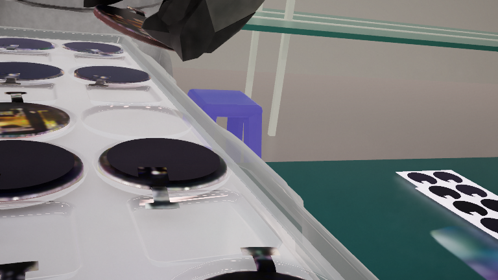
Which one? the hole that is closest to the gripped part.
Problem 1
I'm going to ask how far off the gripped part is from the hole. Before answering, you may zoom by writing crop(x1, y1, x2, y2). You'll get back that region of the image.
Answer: crop(50, 0, 230, 180)
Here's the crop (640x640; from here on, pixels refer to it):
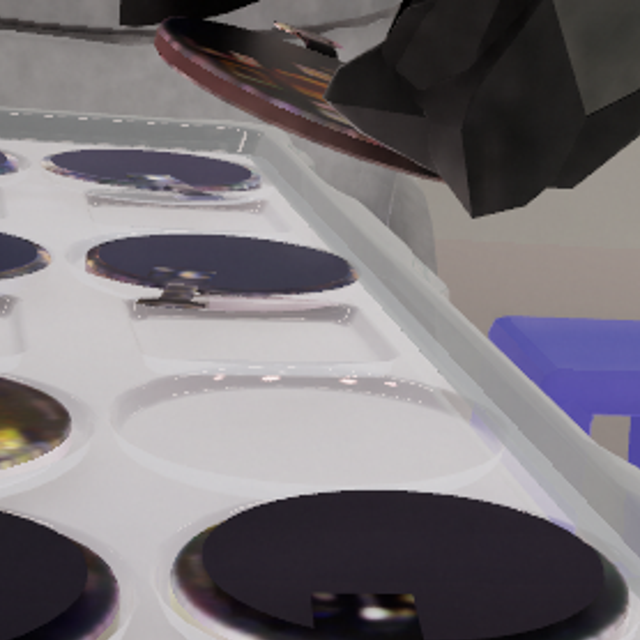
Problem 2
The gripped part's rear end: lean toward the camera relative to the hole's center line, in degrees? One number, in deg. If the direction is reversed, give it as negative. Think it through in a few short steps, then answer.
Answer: If it were straight, the gripped part would be seen about 83° from end-on
It's seen about 80° from end-on
Its rear end leans 83 - 80 = 3° toward the camera, so its lower end points away from the camera
Final answer: 3
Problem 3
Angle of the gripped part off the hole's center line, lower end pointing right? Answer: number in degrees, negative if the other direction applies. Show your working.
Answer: Lower end at (332, 112)
10 mm back along its center line: (358, 38)
If it were straight, that would be at (336, 32)
The difference has a component of 22.5 px right
At about 8.13 px/mm, that's 22.5 / 8.13 = 2.8 mm
Its rear end leans asin(2.8 / 10) = 16° that way, so its lower end points left
Final answer: -16
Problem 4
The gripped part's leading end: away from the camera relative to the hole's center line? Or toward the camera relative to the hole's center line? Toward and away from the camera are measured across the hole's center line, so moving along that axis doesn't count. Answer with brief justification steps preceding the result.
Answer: Lower end at (332, 112), hole at (313, 419)
Gap along the axis ≈ 36.9 mm
Pushed straight in, it lands at (318, 389)
Its miss has a component of 30.4 px away from the camera
Scale that way ≈ 2.2 px/mm
Offset = 30.4 / 2.2 = 13.8 mm
Final answer: away
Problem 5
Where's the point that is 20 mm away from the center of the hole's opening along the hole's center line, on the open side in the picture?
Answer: (320, 265)
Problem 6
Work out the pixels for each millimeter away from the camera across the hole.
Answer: 2.3
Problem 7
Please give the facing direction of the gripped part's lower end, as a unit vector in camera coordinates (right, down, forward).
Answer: [-0.40, 0.87, 0.30]
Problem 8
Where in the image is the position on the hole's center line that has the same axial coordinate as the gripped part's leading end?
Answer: (327, 127)
